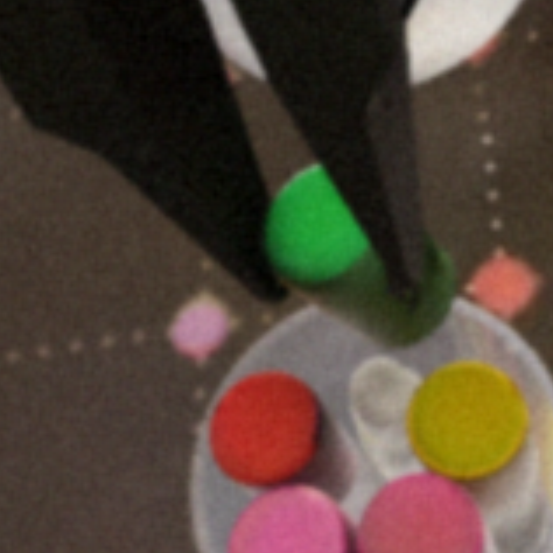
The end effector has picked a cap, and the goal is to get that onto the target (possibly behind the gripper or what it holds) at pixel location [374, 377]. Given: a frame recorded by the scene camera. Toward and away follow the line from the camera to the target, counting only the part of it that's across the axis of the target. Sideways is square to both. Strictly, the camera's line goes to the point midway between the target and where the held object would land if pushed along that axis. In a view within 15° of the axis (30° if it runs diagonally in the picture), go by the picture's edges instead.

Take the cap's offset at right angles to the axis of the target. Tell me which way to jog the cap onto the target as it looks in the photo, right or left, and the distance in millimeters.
Left, 8.7 millimeters

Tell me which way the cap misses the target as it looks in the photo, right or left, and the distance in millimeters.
Right, 8.7 millimeters

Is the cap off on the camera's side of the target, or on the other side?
the other side

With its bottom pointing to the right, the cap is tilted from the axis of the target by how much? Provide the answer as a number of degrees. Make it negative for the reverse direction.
12

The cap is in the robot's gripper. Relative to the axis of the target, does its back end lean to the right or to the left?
Left

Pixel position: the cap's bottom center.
(398, 290)

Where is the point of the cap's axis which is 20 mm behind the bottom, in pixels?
(333, 233)

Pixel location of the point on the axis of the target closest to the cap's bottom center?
(351, 340)

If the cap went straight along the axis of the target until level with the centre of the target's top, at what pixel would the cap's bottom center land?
(417, 331)
